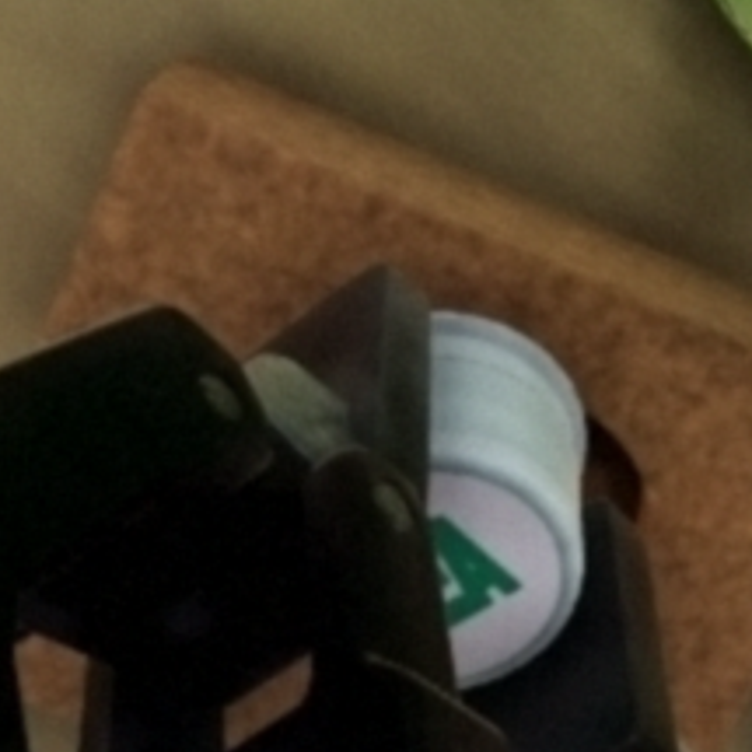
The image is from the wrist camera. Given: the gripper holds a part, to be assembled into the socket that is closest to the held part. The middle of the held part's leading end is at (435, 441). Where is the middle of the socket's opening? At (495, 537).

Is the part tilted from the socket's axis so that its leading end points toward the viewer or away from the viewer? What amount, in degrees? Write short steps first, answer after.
If it were straight, the part would be seen about 21° from end-on
It's seen about 34° from end-on
Its back end leans 34 - 21 = 13° away from the viewer, so its leading end points toward the viewer
Answer: 13 degrees toward
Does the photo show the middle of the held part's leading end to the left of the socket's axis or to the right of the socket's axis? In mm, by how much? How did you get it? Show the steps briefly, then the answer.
Leading end at (435, 441), socket at (495, 537)
Gap along the axis ≈ 15.7 mm
Pushed straight in, it lands at (437, 393)
Its miss has a component of 57.5 px to the left
Scale that way ≈ 8.43 px/mm
Offset = 57.5 / 8.43 = 6.8 mm
Answer: 6.8 mm left
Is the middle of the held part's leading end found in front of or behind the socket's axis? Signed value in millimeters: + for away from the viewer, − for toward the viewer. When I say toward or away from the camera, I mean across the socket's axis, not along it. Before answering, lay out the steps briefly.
Leading end at (435, 441), socket at (495, 537)
Gap along the axis ≈ 15.7 mm
Pushed straight in, it lands at (437, 393)
Its miss has a component of 145.2 px toward the viewer
Scale that way ≈ 7.89 px/mm
Offset = 145.2 / 7.89 = 18.4 mm
Answer: -18.4
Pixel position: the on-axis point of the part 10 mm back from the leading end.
(433, 495)
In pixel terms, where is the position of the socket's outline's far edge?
(494, 682)
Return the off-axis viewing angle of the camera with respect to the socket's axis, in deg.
24
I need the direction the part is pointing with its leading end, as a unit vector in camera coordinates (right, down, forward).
[-0.08, -0.43, 0.90]
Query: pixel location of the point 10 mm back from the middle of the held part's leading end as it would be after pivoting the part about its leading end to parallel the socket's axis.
(433, 476)
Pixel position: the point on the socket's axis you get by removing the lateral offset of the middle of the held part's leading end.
(497, 596)
